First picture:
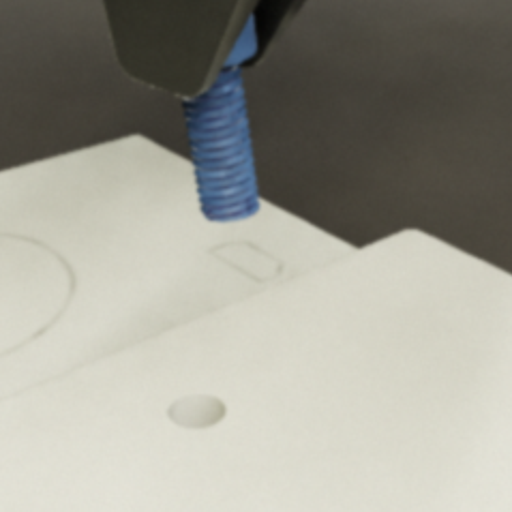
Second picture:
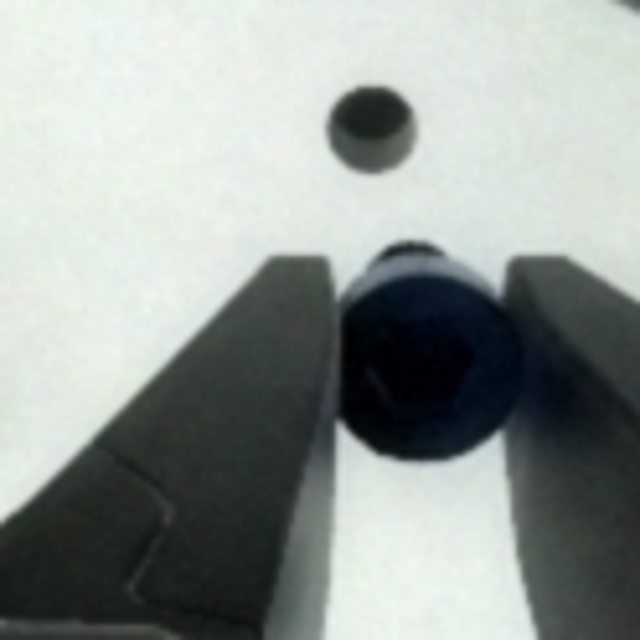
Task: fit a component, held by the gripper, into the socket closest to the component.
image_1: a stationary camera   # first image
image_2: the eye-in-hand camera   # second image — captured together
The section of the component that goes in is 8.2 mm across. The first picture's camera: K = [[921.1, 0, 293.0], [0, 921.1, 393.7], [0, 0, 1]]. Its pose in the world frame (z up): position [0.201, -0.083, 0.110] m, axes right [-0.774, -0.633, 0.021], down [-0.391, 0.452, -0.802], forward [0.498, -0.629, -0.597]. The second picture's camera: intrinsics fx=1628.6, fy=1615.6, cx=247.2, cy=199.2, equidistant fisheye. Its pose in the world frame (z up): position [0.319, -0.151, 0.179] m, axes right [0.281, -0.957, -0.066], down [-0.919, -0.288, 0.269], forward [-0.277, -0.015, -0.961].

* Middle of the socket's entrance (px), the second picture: [372, 129]
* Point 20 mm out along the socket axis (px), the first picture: [191, 301]
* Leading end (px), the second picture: [410, 289]
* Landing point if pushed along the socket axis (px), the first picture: [234, 407]
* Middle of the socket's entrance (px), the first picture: [196, 409]
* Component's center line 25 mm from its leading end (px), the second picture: [422, 359]
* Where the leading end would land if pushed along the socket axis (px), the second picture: [400, 180]
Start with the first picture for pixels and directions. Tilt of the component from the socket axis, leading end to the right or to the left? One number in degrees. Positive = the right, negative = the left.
7
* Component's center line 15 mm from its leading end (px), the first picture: [213, 100]
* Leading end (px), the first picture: [230, 210]
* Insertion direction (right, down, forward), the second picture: [0.07, -0.27, 0.96]
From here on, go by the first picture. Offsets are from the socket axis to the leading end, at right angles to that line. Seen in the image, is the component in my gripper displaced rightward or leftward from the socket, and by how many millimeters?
Rightward, 6 mm
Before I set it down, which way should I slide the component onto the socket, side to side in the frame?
Left
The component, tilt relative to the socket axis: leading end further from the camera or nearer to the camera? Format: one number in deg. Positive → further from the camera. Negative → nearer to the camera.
-4
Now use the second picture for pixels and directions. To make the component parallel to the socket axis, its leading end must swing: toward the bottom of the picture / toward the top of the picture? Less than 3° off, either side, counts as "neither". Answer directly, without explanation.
Up
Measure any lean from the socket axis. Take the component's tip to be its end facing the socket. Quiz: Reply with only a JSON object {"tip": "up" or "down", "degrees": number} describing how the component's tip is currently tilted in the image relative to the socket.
{"tip": "down", "degrees": 8}
